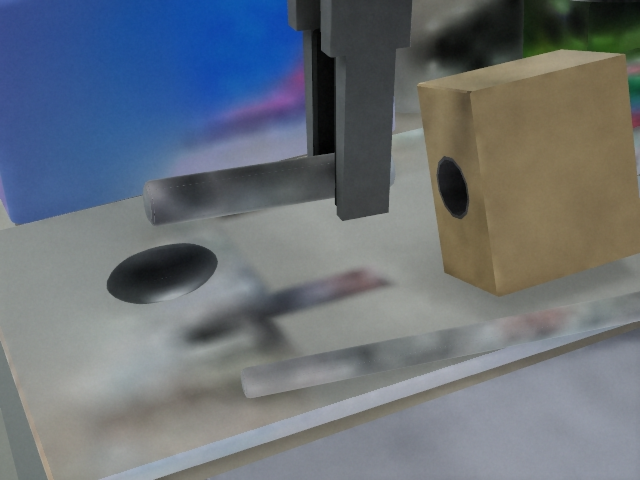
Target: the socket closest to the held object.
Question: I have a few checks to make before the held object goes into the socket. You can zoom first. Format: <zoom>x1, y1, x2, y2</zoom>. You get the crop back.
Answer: <zoom>200, 40, 530, 370</zoom>
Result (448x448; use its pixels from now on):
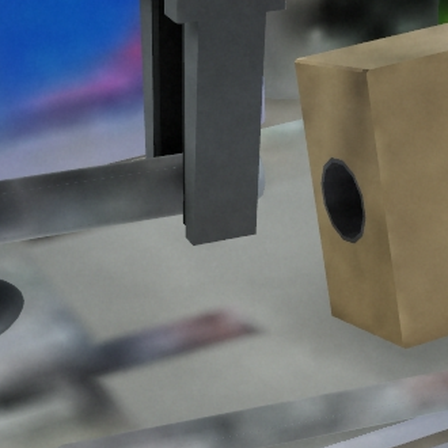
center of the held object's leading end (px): (255, 172)
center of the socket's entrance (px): (342, 200)
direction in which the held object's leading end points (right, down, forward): [0.93, -0.16, 0.34]
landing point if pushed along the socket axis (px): (334, 151)
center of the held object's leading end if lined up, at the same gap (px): (264, 222)

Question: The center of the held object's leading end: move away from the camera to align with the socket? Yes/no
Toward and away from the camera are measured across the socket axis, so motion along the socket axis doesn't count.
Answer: yes

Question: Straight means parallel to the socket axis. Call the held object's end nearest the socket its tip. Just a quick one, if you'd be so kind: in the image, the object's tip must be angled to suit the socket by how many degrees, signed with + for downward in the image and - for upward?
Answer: -5°

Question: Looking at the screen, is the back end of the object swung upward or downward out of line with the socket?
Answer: upward
